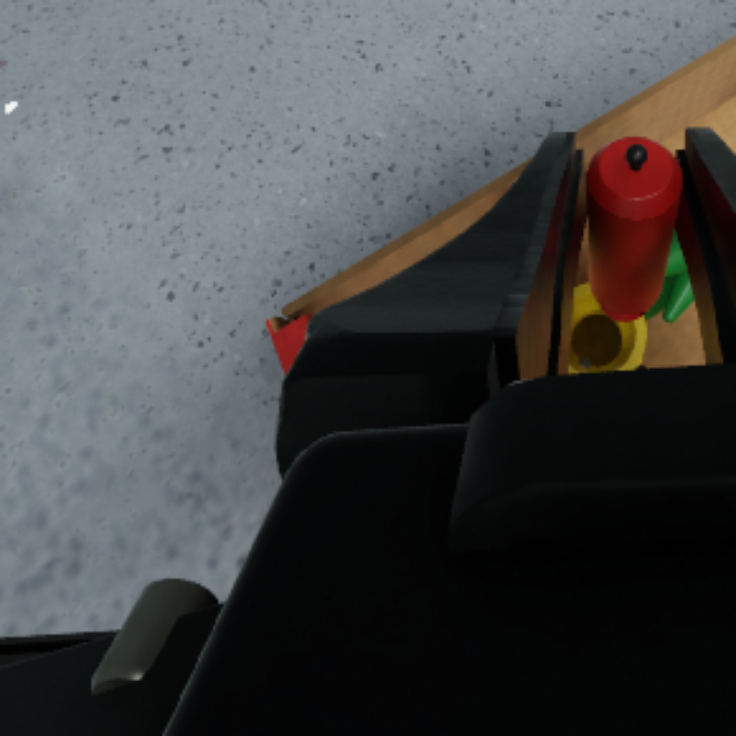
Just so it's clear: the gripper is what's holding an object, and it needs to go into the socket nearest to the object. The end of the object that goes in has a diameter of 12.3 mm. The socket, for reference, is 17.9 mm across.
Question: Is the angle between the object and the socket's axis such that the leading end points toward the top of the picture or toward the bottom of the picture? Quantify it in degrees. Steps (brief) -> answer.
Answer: Leading end at (624, 297)
50 mm back along its center line: (634, 176)
If it were straight, that would be at (639, 237)
The difference has a component of 63.7 px toward the top of the picture
At about 6.07 px/mm, that's 63.7 / 6.07 = 10.5 mm
Its top leans asin(10.5 / 50) = 12° that way, so its leading end points toward the bottom of the picture
=> down, 12 deg
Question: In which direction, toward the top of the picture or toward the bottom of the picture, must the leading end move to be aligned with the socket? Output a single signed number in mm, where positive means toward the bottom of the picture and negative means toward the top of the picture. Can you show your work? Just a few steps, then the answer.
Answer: Leading end at (624, 297), socket at (597, 332)
Gap along the axis ≈ 13.7 mm
Pushed straight in, it lands at (621, 307)
Its miss has a component of 25.6 px toward the top of the picture
Scale that way ≈ 4.47 px/mm
Offset = 25.6 / 4.47 = 5.7 mm
=> 5.7
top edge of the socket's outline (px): (597, 291)
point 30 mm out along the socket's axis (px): (598, 312)
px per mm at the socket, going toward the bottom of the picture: 4.6
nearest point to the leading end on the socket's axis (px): (597, 324)
